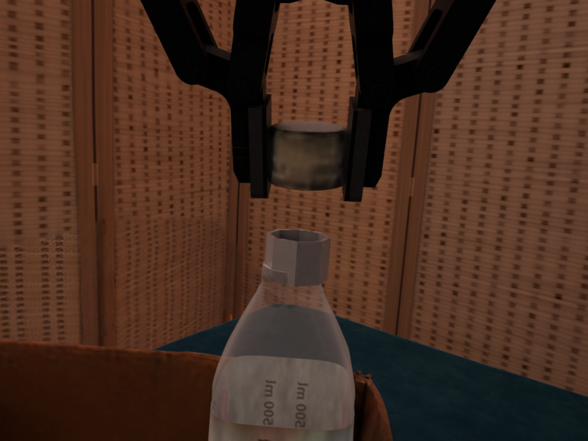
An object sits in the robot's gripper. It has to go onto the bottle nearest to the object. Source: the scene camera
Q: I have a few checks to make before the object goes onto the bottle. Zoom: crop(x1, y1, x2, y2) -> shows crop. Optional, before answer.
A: crop(200, 90, 400, 290)
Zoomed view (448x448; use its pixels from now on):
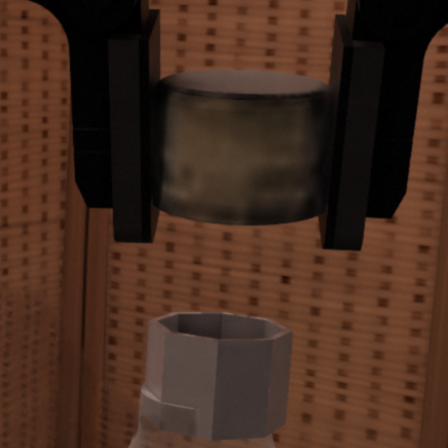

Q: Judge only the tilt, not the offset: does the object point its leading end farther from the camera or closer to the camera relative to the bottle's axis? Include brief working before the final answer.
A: If it were straight, the object would be seen about 85° from end-on
It's seen about 75° from end-on
Its upper end leans 85 - 75 = 10° closer to the camera, so its leading end points farther from the camera
Answer: Farther

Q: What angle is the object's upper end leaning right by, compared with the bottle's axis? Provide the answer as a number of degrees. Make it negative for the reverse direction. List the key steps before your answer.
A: Leading end at (239, 200)
20 mm back along its center line: (243, 89)
If it were straight, that would be at (247, 87)
The difference has a component of 3.1 px left
At about 5.7 px/mm, that's 3.1 / 5.7 = 0.5 mm
Its upper end leans asin(0.5 / 20) = 1° that way, so its leading end points right
Answer: -1

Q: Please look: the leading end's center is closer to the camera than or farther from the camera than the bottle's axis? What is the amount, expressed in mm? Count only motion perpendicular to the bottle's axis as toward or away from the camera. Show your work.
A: Leading end at (239, 200), bottle at (220, 325)
Gap along the axis ≈ 22.9 mm
Pushed straight on, it lands at (231, 325)
Its miss has a component of 0.7 px farther from the camera
Scale that way ≈ 1.1 px/mm
Offset = 0.7 / 1.1 = 0.6 mm
Answer: 0.6 mm farther

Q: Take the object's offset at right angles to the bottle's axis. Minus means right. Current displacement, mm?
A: -2.1 mm

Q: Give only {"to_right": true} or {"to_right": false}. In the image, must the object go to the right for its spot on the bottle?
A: {"to_right": false}
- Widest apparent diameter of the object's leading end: 180 px
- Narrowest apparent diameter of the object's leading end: 47 px
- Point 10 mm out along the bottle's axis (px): (223, 271)
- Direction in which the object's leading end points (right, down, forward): [-0.03, 0.94, 0.34]
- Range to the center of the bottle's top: 20.0 cm
